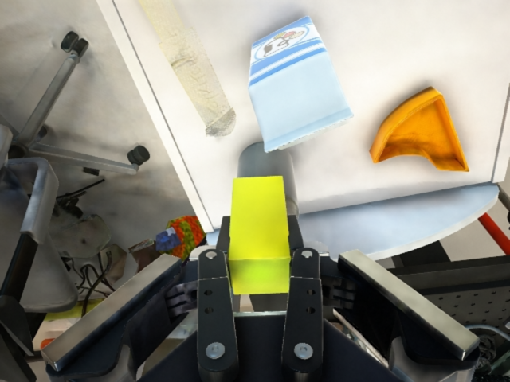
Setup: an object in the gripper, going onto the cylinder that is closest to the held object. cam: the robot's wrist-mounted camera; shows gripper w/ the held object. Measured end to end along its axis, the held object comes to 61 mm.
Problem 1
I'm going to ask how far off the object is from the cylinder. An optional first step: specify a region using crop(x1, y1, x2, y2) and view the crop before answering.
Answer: crop(140, 80, 360, 300)
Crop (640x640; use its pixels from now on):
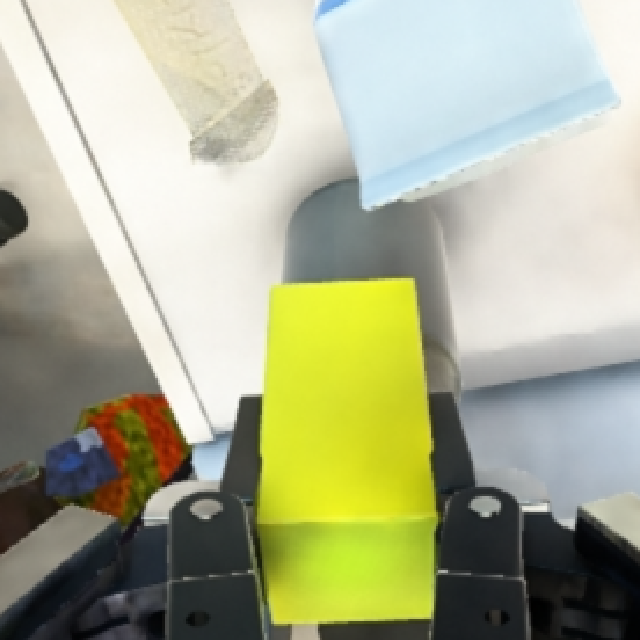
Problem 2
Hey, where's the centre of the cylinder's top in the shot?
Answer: [365, 392]
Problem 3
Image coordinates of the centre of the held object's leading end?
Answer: [345, 333]
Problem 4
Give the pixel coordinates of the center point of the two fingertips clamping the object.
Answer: [349, 445]
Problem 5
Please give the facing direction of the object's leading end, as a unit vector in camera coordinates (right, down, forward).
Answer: [-0.01, -0.66, 0.75]
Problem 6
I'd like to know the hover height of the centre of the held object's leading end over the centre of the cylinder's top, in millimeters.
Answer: 3
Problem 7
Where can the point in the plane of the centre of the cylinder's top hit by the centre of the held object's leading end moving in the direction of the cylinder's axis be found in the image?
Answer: [345, 324]
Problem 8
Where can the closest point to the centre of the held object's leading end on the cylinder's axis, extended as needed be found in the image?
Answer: [365, 400]
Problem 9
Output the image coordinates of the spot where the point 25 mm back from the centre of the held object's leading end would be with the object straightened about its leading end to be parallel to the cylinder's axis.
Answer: [345, 413]
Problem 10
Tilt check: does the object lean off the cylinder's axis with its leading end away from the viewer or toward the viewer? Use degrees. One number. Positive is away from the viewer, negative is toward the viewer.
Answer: -3
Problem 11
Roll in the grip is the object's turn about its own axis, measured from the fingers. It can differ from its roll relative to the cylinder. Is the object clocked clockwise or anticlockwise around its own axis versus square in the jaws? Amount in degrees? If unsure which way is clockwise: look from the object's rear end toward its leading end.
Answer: 1° anticlockwise
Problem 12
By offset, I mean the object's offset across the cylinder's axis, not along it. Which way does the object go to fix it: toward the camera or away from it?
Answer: Away from the camera, 19 mm.
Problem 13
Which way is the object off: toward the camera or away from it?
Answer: Toward the camera, 19 mm.
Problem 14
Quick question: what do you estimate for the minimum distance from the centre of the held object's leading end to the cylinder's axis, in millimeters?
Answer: 20
